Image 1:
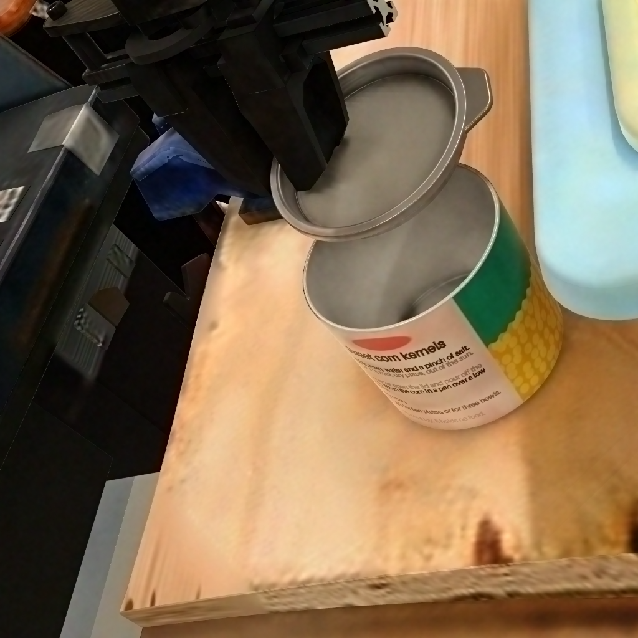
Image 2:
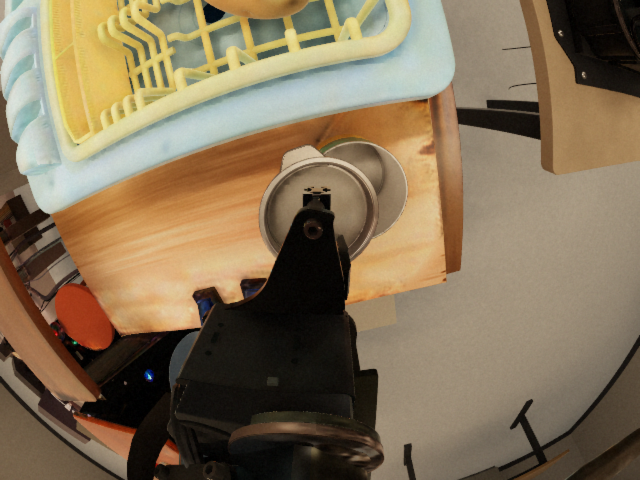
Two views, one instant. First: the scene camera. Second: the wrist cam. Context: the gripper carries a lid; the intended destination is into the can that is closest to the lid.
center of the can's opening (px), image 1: (395, 241)
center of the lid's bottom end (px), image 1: (377, 156)
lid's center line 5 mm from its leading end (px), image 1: (368, 146)
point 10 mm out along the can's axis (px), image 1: (379, 218)
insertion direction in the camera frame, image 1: [0.50, 0.57, 0.66]
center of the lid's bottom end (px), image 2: (318, 213)
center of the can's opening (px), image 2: (357, 194)
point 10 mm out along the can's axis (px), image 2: (360, 199)
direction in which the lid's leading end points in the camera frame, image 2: [-0.20, -0.41, 0.89]
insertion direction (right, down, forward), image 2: [-0.02, -0.43, 0.90]
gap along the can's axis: 12 mm
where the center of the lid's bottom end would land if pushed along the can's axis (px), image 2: (317, 206)
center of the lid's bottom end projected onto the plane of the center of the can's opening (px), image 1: (396, 184)
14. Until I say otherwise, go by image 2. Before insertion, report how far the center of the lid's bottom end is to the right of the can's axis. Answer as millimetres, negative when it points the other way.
-23
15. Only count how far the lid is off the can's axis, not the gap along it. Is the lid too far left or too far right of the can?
left
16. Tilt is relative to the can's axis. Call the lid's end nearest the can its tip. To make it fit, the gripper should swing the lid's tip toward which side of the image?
Right
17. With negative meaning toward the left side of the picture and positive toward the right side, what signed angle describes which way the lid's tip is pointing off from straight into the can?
-10°
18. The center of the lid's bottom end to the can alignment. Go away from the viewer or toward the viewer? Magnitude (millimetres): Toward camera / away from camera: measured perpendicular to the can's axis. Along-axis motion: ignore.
toward, 1 mm
